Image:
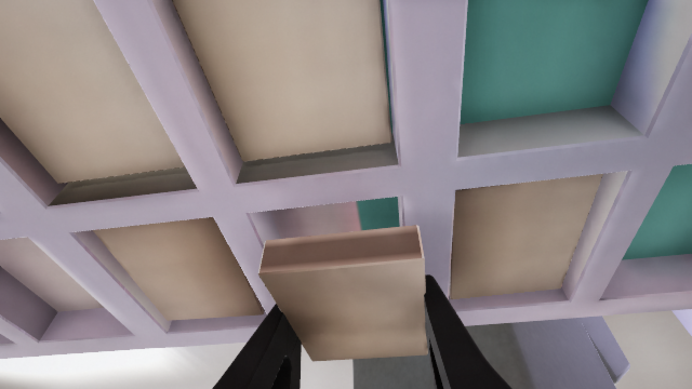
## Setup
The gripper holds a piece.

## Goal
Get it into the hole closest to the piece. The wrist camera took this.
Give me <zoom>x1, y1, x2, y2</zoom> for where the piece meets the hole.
<zoom>200, 39, 550, 389</zoom>
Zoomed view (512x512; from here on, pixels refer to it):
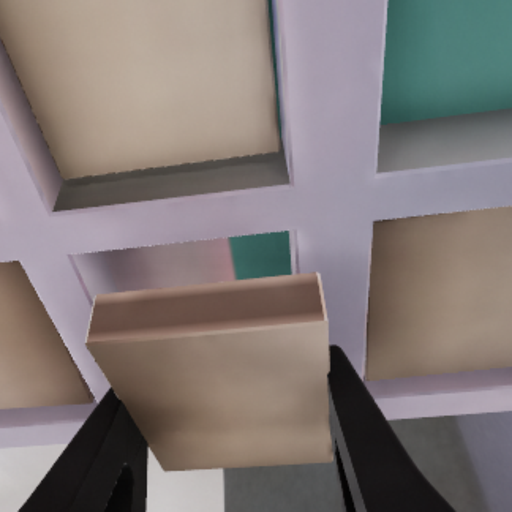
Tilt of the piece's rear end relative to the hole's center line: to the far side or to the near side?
Far side
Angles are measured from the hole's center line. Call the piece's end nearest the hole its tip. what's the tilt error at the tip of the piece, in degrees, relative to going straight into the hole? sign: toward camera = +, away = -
+3°
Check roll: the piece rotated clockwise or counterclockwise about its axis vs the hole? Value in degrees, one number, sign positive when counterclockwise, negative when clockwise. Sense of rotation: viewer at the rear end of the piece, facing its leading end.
1
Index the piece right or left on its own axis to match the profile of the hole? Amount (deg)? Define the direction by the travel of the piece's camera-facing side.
Right, 1°
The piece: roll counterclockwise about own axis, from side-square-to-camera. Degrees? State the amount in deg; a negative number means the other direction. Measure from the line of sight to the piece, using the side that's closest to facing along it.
8
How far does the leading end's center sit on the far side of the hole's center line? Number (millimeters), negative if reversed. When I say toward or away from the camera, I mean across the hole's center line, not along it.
-2
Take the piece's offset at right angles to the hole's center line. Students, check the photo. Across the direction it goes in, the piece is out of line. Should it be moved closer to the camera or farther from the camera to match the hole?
Farther
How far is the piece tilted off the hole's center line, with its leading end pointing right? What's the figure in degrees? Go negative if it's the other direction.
1
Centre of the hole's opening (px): (205, 339)
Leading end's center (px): (227, 365)
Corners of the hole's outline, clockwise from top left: (68, 255), (295, 229), (306, 402), (143, 415)
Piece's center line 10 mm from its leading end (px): (228, 413)
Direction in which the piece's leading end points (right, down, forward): [0.01, -0.71, 0.71]
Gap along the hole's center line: 7 mm
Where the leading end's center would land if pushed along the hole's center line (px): (227, 334)
